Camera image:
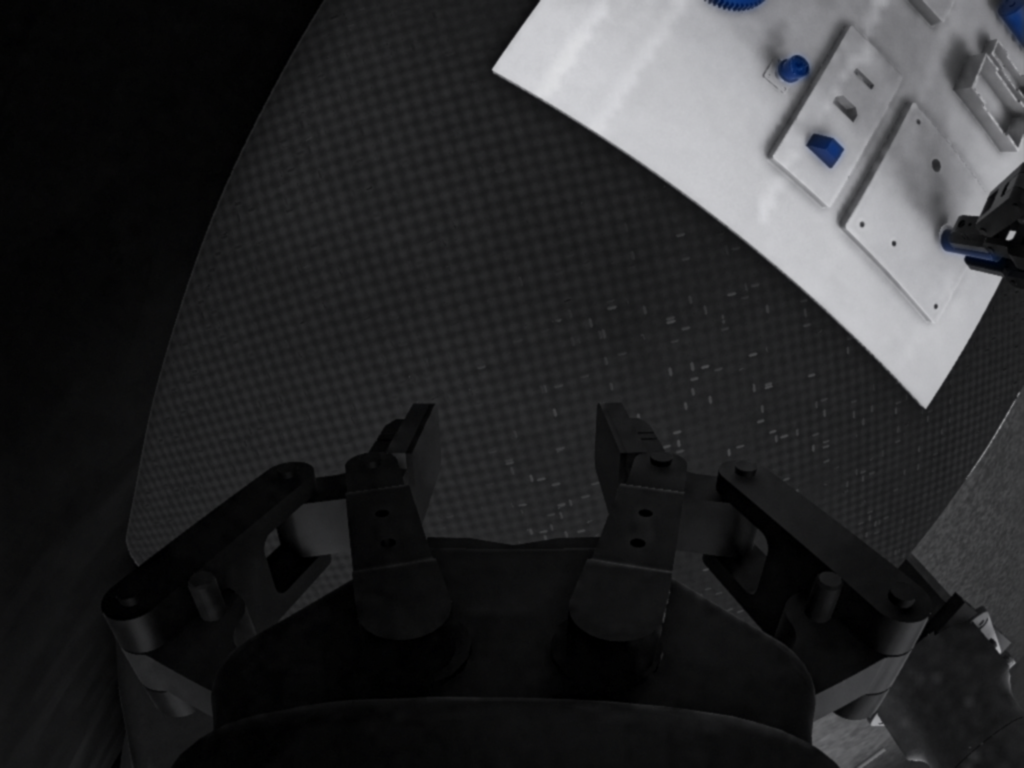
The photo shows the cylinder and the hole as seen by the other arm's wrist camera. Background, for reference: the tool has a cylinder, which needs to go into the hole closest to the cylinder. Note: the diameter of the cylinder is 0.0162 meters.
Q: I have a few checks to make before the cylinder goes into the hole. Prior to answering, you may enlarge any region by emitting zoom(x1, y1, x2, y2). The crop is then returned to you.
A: zoom(900, 190, 1000, 290)
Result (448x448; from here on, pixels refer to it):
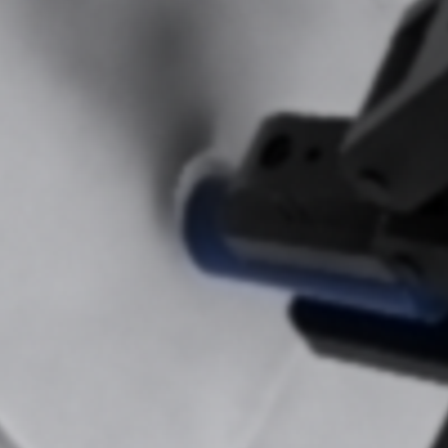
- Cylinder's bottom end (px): (215, 224)
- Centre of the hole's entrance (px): (211, 206)
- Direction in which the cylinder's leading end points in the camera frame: [0.03, -0.32, 0.95]
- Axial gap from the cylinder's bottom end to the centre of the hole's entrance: 4.0 mm
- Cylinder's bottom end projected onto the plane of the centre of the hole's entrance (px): (198, 222)
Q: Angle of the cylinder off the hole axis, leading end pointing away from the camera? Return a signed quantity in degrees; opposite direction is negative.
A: 0
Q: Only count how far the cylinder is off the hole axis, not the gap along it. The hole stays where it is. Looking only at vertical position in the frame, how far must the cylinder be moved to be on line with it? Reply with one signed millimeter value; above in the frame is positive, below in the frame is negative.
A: +2.7 mm
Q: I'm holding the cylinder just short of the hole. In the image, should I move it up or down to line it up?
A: up
